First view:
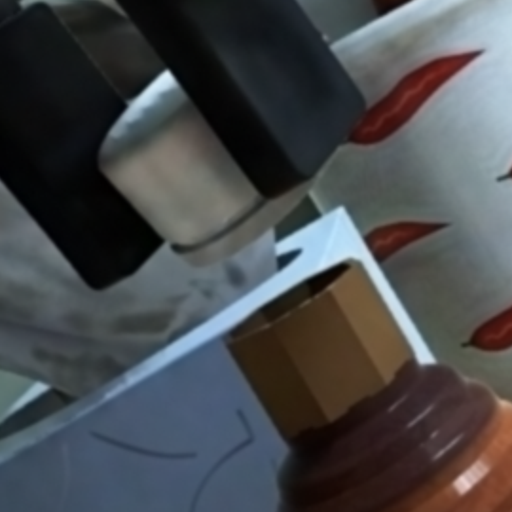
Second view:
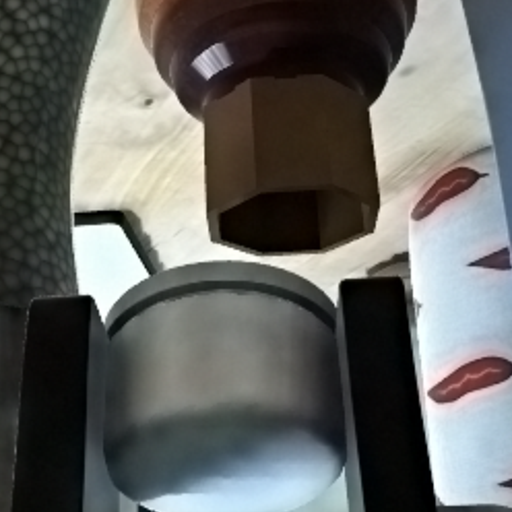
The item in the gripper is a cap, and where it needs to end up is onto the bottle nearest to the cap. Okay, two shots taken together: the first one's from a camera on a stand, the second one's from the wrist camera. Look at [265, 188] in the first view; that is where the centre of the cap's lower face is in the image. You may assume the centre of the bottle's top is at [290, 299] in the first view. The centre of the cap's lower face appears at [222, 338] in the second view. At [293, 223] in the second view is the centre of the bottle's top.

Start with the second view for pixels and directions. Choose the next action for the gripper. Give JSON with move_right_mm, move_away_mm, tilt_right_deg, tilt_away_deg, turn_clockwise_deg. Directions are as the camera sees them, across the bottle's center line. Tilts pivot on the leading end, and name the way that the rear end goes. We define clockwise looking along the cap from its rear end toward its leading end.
{"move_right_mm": 10.0, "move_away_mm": 3.7, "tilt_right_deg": -1, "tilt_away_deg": 20, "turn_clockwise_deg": 0}
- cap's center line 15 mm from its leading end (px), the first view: [191, 113]
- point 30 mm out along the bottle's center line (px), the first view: [186, 126]
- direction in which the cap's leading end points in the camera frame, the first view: [0.61, 0.70, 0.39]
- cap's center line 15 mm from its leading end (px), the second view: [225, 441]
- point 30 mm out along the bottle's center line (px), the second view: [308, 442]
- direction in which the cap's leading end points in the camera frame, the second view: [-0.03, -0.65, 0.76]
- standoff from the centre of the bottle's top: 17 mm
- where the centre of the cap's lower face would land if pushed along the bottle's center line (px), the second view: [218, 216]
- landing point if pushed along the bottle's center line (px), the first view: [325, 289]
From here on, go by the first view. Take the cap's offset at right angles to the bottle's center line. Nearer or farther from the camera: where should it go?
farther
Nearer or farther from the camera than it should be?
nearer
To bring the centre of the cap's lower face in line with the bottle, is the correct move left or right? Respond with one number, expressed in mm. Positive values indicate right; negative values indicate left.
-5
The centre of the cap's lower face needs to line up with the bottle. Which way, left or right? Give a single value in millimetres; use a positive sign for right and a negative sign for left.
-5
